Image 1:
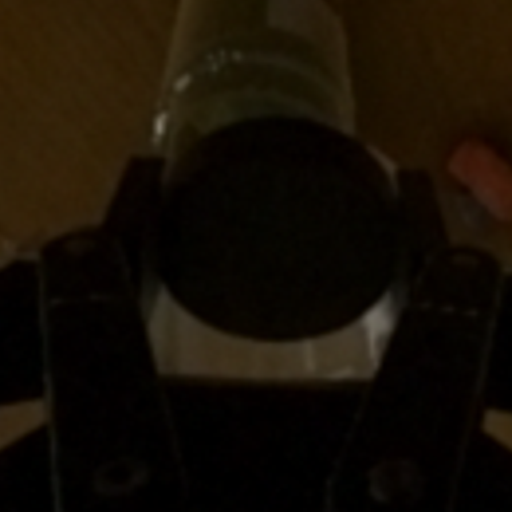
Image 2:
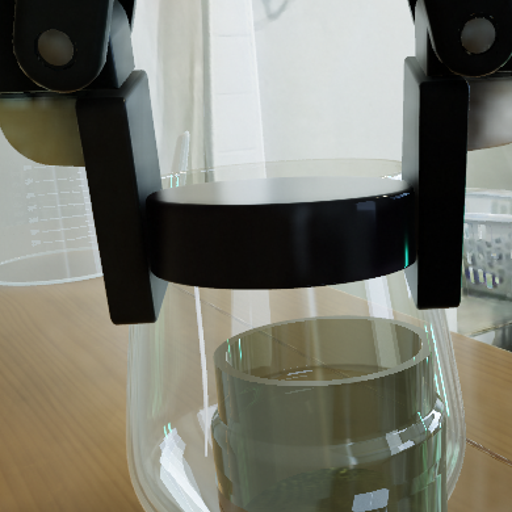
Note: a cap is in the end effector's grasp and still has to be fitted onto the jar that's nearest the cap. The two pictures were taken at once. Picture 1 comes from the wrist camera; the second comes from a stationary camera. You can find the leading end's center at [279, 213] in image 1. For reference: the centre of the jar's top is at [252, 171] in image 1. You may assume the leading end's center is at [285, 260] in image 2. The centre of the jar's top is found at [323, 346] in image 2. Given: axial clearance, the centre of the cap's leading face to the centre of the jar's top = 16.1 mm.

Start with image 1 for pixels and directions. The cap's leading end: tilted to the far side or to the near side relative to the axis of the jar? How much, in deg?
1.1 deg to the near side
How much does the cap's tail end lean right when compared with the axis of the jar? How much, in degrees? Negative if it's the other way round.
-1.4
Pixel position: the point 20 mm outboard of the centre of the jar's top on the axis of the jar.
[249, 235]
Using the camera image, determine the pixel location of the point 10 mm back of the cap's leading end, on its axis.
[277, 249]
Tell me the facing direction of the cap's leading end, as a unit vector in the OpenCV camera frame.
[-0.04, -0.57, 0.82]
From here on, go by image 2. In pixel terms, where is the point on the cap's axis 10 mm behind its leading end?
[282, 200]
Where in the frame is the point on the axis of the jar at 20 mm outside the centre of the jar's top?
[316, 233]
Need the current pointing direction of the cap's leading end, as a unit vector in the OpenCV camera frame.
[0.03, 0.97, 0.24]
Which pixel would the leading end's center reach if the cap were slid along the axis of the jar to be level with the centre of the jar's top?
[292, 352]
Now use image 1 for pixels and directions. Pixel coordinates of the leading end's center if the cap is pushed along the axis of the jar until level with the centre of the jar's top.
[280, 164]
